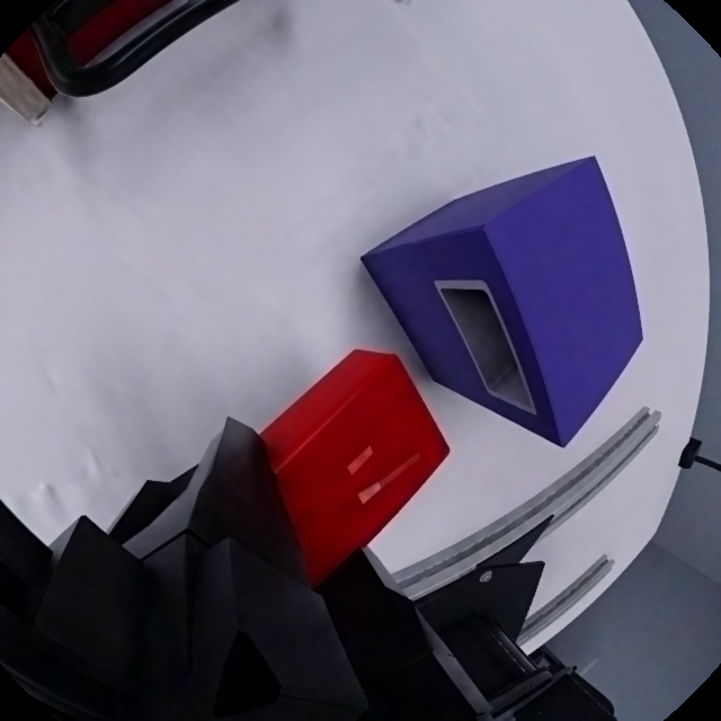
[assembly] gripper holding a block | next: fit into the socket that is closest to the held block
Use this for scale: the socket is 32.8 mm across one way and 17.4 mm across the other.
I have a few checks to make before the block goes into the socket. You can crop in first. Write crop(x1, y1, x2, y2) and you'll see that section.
crop(290, 150, 650, 510)
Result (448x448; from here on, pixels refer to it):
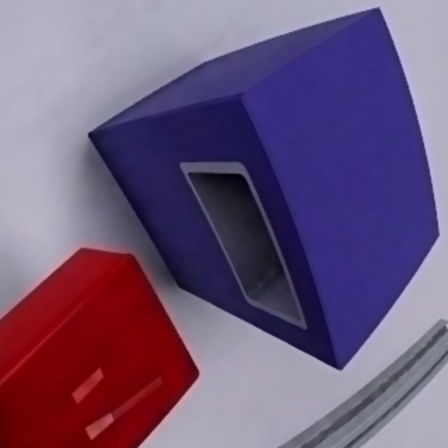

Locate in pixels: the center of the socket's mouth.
x=247, y=246

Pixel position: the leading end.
x=146, y=310

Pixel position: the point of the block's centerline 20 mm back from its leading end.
x=65, y=391

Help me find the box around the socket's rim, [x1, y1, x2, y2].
[186, 172, 302, 321]

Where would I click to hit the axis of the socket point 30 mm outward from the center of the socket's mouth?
x=126, y=348

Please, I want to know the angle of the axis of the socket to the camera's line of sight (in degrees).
63.2

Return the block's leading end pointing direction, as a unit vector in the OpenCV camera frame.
[0.70, -0.61, 0.37]

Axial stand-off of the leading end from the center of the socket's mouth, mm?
23.1 mm

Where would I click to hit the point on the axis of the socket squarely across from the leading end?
x=157, y=323

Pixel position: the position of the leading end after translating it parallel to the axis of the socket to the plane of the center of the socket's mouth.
x=237, y=234

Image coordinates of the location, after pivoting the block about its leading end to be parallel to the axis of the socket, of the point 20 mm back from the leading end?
x=56, y=381

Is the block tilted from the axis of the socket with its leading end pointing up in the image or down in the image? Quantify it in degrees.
6.7 deg up

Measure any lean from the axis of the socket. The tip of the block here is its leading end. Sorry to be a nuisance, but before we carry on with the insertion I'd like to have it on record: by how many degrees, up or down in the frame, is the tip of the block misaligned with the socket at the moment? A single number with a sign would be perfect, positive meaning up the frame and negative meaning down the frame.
+6.7°

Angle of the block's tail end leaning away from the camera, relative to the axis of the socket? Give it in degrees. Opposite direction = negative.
-12.8

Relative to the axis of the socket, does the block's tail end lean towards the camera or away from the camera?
Towards

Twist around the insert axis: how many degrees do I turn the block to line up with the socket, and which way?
3.6°, counterclockwise

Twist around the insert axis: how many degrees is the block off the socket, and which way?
3.6°, clockwise
